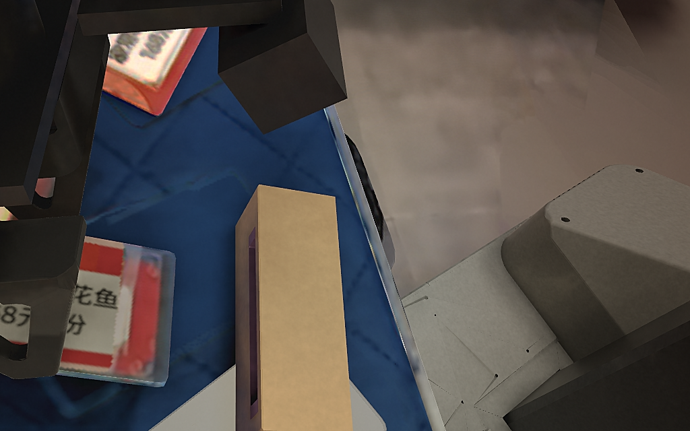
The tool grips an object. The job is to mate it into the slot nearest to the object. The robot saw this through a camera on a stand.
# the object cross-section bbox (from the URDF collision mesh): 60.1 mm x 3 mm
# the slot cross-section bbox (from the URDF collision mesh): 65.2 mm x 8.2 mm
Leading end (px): [171, 315]
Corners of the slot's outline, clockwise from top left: [255, 237], [257, 399], [250, 406], [249, 246]
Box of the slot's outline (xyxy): [249, 237, 257, 406]
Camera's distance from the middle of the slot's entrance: 30.3 cm
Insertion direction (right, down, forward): [0.92, 0.14, 0.36]
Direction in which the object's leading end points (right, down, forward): [0.92, 0.20, 0.33]
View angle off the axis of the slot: 74°
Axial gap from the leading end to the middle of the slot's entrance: 29.8 mm
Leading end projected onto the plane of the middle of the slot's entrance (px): [250, 323]
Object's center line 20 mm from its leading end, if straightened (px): [115, 310]
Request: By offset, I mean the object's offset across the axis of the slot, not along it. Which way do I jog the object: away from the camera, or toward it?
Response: toward
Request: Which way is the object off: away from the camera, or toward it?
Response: away
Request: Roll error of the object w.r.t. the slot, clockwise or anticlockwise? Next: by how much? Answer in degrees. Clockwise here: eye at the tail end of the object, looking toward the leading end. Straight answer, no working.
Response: 13° anticlockwise
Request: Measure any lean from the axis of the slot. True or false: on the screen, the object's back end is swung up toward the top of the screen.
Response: True
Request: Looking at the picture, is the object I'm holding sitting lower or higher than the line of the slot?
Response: lower
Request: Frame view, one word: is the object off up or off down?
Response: down
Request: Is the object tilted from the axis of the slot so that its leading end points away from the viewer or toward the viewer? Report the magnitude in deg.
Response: 2° toward
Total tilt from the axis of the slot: 4°
